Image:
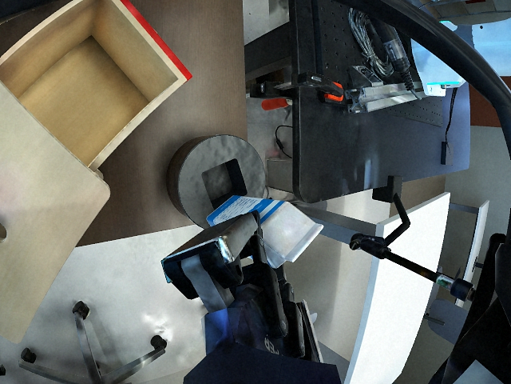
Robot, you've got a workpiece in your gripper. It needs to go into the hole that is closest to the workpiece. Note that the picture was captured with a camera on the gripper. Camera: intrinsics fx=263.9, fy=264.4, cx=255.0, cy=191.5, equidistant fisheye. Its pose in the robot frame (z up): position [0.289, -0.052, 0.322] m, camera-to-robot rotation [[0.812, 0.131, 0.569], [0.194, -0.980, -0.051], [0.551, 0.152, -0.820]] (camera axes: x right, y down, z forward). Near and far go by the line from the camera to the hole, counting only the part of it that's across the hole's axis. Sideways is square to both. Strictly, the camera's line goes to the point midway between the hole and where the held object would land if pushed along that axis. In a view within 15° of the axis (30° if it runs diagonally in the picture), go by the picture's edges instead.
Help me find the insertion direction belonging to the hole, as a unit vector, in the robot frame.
[0.00, 0.00, -1.00]
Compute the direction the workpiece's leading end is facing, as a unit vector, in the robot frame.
[-0.04, -0.11, -0.99]
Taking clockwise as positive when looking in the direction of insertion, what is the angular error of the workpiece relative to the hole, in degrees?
-10°
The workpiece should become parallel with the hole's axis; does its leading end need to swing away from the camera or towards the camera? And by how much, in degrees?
Away, 1°
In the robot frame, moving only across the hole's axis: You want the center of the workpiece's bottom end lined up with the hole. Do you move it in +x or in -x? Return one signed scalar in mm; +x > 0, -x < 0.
-3.3
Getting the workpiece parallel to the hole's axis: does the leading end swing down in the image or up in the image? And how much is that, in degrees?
Up, 6°
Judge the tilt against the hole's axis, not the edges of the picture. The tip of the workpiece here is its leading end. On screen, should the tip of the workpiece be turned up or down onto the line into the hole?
up
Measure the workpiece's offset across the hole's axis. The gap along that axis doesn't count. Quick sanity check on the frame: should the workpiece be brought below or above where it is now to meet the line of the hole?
Above
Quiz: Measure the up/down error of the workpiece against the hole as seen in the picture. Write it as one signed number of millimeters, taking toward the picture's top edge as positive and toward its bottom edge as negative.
-33.2 mm
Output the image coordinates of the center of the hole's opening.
(225, 184)
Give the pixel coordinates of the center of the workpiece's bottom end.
(229, 221)
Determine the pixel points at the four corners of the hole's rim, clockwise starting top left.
(200, 173), (236, 157), (248, 194), (214, 211)
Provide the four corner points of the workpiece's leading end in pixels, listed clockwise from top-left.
(204, 217), (233, 194), (250, 223), (224, 247)
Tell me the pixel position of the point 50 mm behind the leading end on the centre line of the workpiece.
(259, 229)
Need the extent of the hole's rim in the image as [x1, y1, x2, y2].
[200, 157, 248, 211]
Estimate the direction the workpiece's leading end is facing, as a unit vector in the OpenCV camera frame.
[-0.60, -0.05, 0.80]
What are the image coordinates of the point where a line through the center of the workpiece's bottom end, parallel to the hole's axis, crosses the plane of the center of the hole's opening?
(222, 217)
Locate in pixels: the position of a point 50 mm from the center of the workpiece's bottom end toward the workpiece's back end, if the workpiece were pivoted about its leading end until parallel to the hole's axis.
(256, 235)
